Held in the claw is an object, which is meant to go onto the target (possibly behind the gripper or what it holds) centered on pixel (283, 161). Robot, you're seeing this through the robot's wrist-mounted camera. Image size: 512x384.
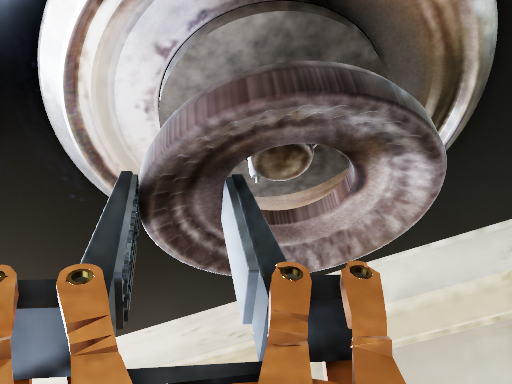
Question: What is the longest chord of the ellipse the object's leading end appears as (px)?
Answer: 281 px
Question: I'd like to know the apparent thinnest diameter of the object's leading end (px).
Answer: 178 px
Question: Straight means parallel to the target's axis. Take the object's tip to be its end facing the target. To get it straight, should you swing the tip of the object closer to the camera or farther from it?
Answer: farther
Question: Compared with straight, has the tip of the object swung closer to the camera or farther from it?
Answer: closer
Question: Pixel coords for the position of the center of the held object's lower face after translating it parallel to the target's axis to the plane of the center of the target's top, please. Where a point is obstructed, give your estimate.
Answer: [282, 157]
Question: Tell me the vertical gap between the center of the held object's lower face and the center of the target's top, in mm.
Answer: 10.1 mm
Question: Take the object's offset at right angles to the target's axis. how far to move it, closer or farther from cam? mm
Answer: farther, 2.5 mm
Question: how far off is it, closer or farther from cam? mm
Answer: closer, 2.5 mm
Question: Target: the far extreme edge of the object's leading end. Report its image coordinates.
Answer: [299, 239]
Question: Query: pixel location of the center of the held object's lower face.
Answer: [286, 173]
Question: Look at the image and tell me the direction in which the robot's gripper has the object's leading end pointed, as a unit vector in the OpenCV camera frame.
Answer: [-0.11, -0.80, 0.59]
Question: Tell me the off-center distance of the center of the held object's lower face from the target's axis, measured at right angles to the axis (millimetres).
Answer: 2.5 mm
